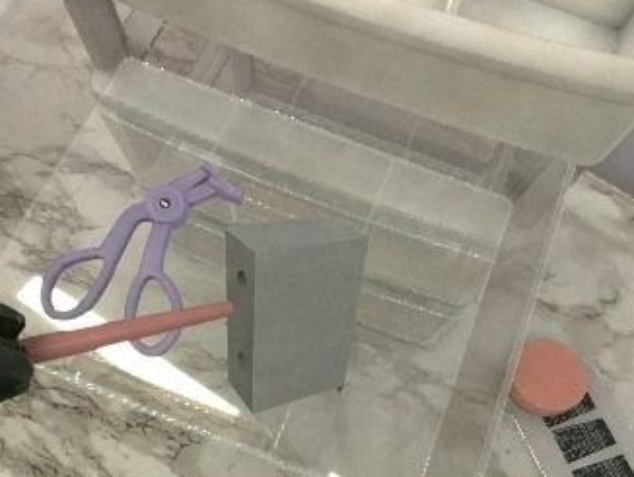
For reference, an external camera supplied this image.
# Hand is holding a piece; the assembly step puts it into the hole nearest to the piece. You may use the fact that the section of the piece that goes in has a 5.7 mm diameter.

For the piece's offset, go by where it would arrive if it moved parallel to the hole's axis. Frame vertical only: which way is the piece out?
Toward the bottom

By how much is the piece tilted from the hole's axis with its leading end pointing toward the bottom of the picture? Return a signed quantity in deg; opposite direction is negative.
-1
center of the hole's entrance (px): [242, 281]
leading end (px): [232, 307]
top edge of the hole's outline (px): [240, 270]
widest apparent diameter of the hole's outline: 23 px
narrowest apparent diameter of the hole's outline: 9 px
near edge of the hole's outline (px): [246, 280]
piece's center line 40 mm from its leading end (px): [88, 338]
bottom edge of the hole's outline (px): [244, 292]
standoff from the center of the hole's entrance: 0.0053 m
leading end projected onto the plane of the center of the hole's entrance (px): [248, 304]
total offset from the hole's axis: 0.0071 m
